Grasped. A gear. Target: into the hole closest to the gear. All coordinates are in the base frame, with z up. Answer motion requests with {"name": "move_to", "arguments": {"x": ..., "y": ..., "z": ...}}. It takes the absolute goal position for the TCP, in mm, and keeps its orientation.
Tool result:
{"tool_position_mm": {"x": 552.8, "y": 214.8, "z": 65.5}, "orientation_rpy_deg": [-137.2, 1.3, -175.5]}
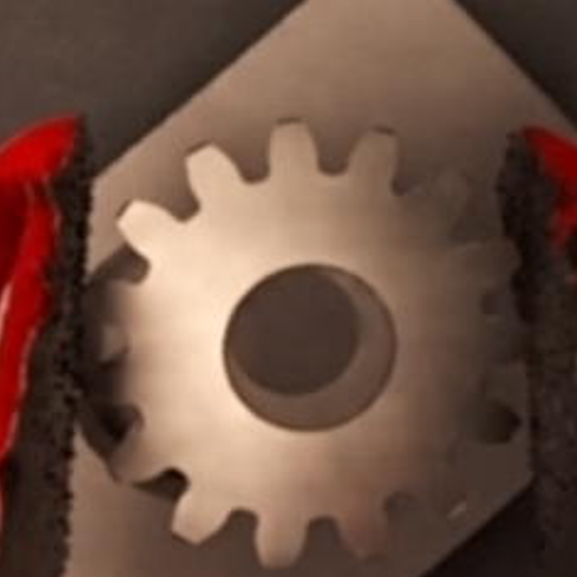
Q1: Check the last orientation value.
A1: [-137.2, 1.3, -175.5]
